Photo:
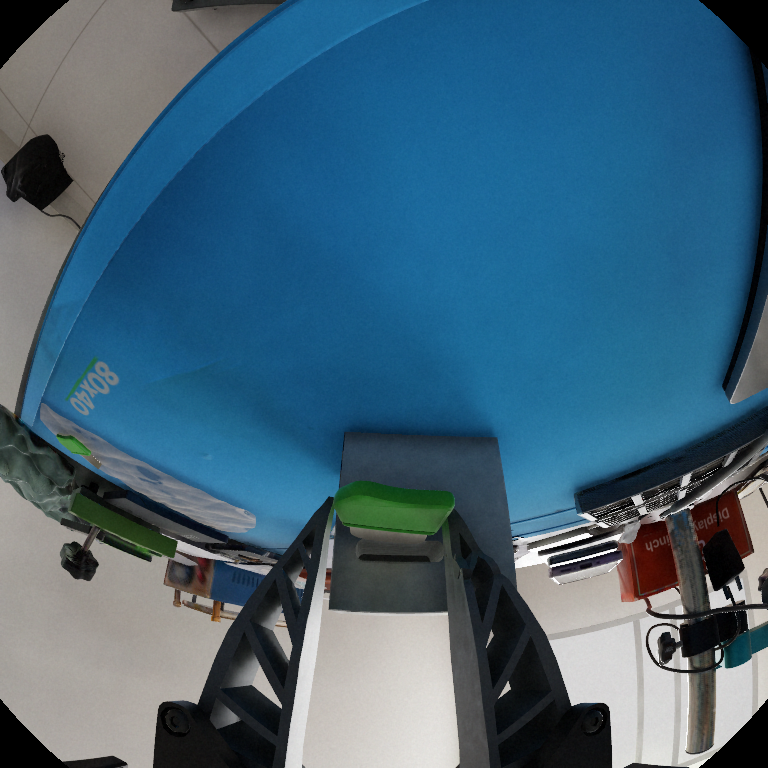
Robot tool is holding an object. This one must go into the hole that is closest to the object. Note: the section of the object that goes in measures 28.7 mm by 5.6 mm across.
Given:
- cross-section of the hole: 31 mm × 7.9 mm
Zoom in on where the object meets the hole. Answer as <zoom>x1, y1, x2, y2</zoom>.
<zoom>300, 410, 480, 590</zoom>
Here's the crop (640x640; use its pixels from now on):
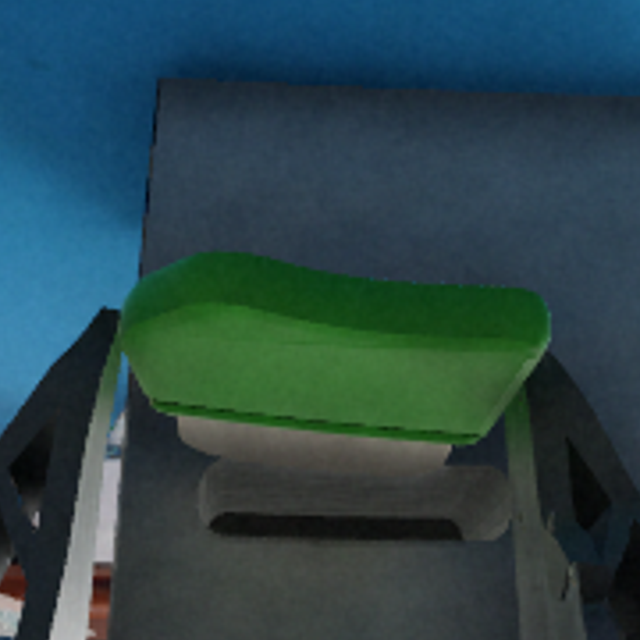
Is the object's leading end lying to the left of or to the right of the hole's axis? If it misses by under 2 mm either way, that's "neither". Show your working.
Leading end at (309, 467), hole at (356, 501)
Gap along the axis ≈ 0.5 mm
Pushed straight in, it lands at (309, 468)
Its miss has a component of 46.7 px to the left
Scale that way ≈ 10.15 px/mm
Offset = 46.7 / 10.15 = 4.6 mm
Final answer: left
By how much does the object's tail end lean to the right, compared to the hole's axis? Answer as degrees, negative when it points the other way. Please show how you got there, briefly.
Leading end at (309, 467)
30 mm back along its center line: (320, 376)
If it were straight, that would be at (332, 379)
The difference has a component of 11.5 px to the left
At about 13.1 px/mm, that's 11.5 / 13.1 = 0.9 mm
Its tail end leans asin(0.9 / 30) = 2° that way, so its leading end points to the right
Final answer: -2
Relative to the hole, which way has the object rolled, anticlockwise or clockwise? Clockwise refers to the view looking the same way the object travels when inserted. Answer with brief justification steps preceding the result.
Across its leading end, its midline runs from (207, 455) to (412, 477)
Matched to the hole, that would run from (206, 463) to (412, 469)
So it's rolled about 5° clockwise
Final answer: clockwise
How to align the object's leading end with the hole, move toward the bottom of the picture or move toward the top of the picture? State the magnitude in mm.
down, 3.4 mm
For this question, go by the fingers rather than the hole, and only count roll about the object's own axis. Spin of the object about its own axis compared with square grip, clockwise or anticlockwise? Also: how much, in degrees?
clockwise, 5°
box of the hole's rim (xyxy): [195, 457, 513, 539]
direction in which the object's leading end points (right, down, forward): [-0.02, 0.64, 0.77]
